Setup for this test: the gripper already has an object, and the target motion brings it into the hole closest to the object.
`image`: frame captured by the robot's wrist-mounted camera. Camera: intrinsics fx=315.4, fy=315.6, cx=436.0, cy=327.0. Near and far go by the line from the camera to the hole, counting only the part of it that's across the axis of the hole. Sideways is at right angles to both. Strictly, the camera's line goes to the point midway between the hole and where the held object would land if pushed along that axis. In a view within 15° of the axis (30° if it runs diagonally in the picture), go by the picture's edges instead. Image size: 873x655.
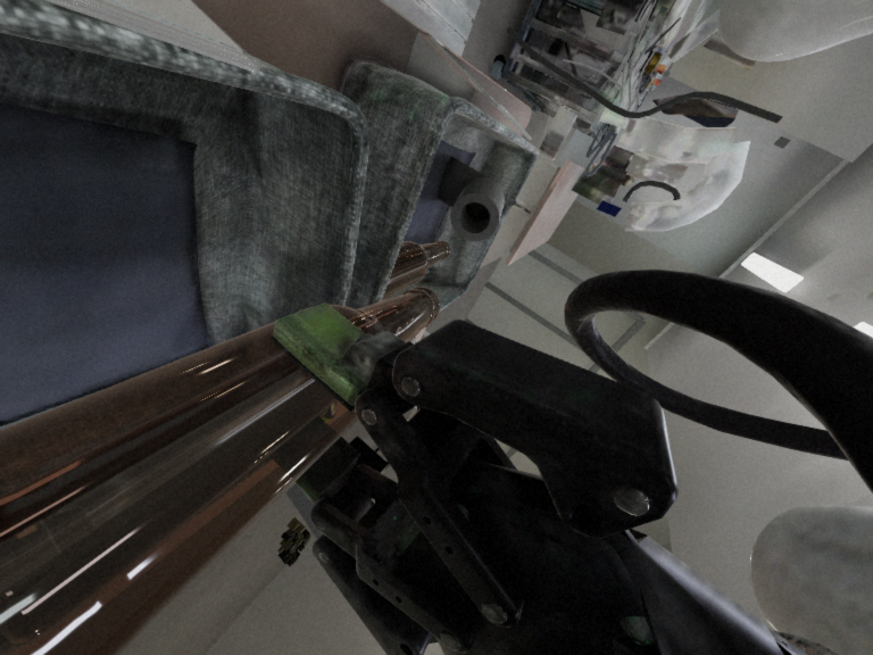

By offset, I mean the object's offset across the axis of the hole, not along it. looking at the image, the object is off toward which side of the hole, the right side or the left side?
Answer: the left side
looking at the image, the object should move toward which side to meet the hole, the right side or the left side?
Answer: the right side
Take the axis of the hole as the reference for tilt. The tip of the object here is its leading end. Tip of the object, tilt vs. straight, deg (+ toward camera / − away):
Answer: -12°
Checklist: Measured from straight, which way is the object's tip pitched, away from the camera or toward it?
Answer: The tip is pitched 12° away from the camera.
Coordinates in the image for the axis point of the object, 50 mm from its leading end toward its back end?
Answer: (385, 329)
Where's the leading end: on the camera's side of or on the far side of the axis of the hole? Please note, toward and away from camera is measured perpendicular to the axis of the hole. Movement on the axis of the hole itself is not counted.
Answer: Far side
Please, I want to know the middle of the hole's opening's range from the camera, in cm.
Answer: 35.3 cm
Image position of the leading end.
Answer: (423, 303)
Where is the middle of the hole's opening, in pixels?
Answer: (474, 218)
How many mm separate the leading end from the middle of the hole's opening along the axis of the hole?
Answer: Unclear at this size: roughly 145 to 181 mm. A closer look would help.
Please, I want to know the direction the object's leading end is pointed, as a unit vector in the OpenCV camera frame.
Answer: [0.40, -0.35, 0.85]
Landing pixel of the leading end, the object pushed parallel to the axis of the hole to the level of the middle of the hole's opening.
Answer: (464, 219)
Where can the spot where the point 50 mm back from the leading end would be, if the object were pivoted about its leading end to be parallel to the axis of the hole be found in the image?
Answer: (400, 353)
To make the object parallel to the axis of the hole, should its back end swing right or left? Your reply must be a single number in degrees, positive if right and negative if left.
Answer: 15
